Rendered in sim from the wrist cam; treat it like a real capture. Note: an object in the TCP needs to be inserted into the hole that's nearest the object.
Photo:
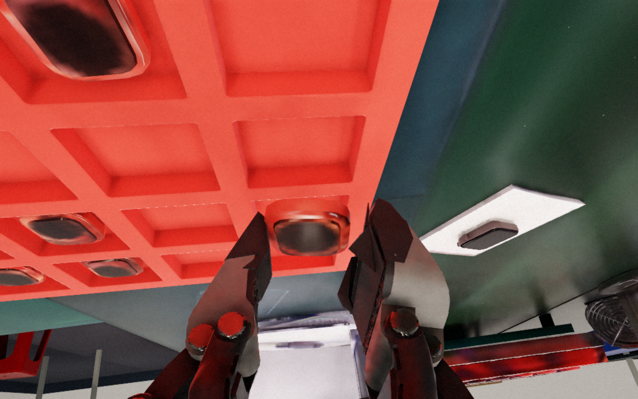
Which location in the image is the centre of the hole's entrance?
x=300, y=156
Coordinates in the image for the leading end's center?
x=308, y=219
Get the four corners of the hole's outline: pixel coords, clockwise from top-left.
x=232, y=121, x=370, y=114, x=351, y=182, x=245, y=190
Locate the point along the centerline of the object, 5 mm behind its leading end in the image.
x=308, y=230
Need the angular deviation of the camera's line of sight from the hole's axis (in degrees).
56.2°
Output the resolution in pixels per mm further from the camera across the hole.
1.3
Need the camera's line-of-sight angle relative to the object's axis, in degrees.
62.3°
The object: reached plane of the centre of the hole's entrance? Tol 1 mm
No
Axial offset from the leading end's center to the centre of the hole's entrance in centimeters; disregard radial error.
3.00 cm
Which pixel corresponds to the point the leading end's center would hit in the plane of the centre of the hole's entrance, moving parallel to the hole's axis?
x=301, y=157
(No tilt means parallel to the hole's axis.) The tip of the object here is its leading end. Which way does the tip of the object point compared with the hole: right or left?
Right
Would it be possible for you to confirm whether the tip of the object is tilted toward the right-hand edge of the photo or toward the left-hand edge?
It is tilted toward the right-hand edge.
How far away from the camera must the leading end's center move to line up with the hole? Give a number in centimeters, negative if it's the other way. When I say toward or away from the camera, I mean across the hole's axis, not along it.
-0.08
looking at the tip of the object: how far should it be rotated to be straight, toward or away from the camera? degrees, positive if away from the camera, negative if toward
-3.0°
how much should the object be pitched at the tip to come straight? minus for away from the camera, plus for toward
+3.0°
